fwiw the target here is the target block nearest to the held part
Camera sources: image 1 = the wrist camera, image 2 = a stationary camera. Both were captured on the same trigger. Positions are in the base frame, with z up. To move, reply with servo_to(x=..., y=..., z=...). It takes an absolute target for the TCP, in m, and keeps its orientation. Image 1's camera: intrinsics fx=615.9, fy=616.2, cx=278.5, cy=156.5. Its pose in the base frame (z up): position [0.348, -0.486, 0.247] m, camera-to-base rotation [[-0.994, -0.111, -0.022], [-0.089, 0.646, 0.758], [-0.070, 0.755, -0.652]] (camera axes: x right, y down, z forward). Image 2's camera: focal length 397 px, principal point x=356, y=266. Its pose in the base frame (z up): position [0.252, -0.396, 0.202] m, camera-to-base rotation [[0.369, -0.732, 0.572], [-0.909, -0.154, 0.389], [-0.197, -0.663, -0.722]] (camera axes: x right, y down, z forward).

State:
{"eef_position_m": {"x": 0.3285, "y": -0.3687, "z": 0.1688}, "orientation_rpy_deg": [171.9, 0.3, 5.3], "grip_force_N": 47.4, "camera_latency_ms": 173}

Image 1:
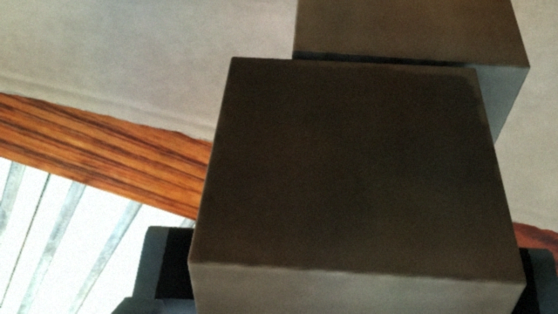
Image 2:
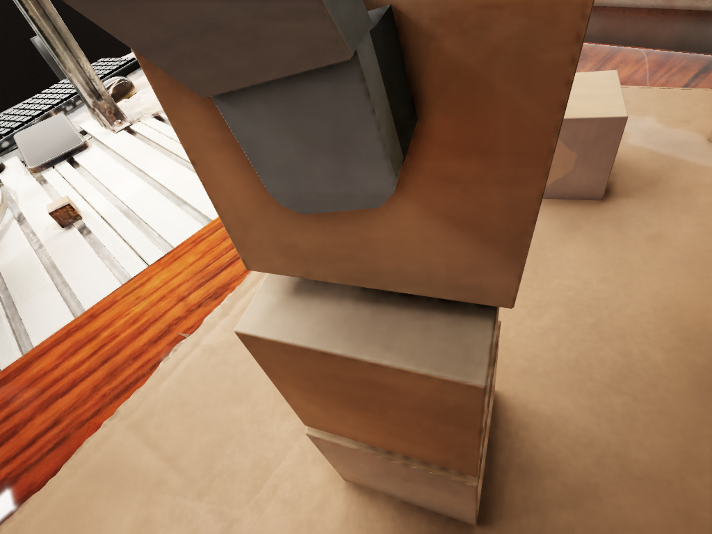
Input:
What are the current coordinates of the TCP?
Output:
{"x": 0.3285, "y": -0.3687, "z": 0.1688}
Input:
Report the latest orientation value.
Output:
[171.9, 0.3, 5.3]
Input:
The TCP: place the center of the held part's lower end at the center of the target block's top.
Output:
servo_to(x=0.3152, y=-0.3684, z=0.1622)
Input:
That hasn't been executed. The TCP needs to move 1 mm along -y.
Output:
servo_to(x=0.3285, y=-0.3697, z=0.1688)
